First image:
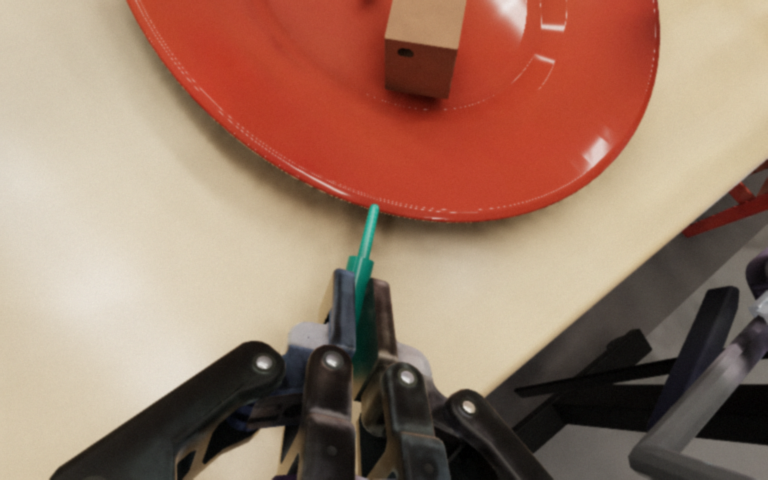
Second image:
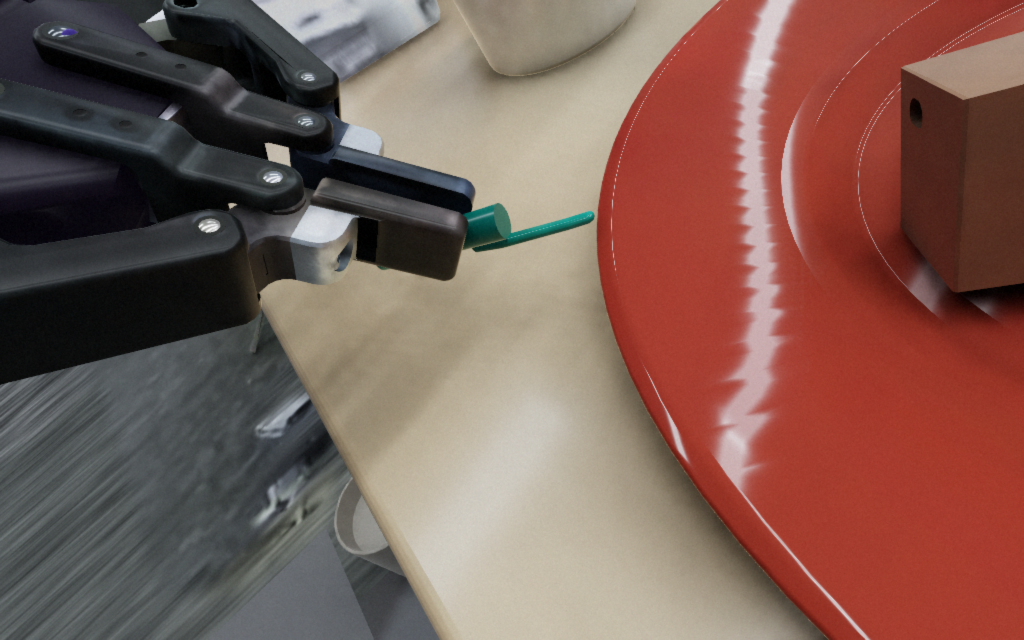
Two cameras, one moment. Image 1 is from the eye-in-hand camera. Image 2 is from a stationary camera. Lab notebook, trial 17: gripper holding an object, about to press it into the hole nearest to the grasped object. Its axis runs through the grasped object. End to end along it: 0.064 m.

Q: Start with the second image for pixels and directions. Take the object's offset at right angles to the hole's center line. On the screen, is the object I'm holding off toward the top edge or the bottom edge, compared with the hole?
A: bottom
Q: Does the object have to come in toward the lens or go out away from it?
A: in
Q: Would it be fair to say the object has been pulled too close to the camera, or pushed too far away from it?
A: pushed
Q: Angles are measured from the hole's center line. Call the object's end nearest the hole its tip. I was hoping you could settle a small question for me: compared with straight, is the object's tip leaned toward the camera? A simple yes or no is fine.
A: Yes
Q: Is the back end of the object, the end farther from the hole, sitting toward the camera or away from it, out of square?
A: Away from it
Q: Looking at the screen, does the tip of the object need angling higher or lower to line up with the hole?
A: Lower
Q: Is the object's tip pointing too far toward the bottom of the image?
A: No
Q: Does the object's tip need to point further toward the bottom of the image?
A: Yes
